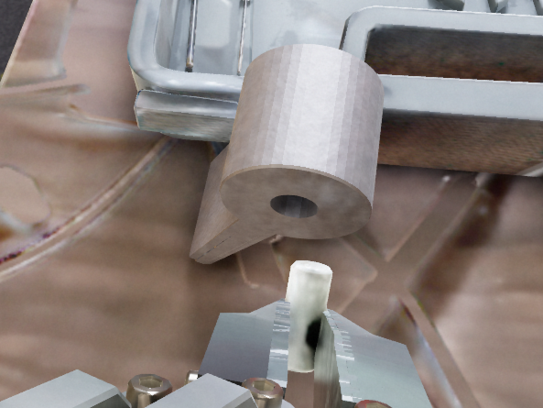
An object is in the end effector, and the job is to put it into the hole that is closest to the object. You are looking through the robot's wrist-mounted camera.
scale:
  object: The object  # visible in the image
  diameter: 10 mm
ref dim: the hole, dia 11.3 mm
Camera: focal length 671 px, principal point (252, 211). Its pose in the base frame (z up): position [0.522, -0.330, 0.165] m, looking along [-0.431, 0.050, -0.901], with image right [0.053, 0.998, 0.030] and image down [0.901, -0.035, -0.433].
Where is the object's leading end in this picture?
(312, 265)
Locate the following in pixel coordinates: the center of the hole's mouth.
(294, 206)
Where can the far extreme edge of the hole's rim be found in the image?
(292, 217)
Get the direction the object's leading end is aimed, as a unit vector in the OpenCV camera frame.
[0.16, -0.98, -0.15]
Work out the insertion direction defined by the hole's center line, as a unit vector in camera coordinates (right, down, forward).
[0.17, -0.89, 0.43]
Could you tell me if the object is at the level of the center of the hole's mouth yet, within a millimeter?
No
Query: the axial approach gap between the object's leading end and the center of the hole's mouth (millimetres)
16.3 mm
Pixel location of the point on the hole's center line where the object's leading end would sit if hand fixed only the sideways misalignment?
(283, 271)
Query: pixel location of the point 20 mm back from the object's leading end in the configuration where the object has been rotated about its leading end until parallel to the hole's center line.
(299, 357)
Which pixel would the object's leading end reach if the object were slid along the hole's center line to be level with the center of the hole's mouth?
(322, 198)
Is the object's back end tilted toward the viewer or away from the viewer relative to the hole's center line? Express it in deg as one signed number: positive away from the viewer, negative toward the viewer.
33.9
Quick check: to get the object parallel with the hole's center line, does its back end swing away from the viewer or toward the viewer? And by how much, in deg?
Toward, 33.9 deg
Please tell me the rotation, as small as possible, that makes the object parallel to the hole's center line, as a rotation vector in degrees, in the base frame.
[-8, -33, 0]
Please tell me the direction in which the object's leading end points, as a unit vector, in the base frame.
[-0.81, 0.19, 0.56]
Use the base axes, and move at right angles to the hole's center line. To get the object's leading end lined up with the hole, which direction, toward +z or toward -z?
-z
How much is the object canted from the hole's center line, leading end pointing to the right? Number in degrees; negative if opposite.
1.2
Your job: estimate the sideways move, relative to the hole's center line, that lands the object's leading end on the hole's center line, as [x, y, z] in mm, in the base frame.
[-1.3, -5.7, -6.6]
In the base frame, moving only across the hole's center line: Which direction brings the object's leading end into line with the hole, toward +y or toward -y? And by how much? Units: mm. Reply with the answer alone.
-y, 5.7 mm
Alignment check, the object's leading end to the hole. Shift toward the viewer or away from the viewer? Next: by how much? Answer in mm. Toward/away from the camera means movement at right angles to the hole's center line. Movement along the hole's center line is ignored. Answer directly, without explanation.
Away, 6.4 mm
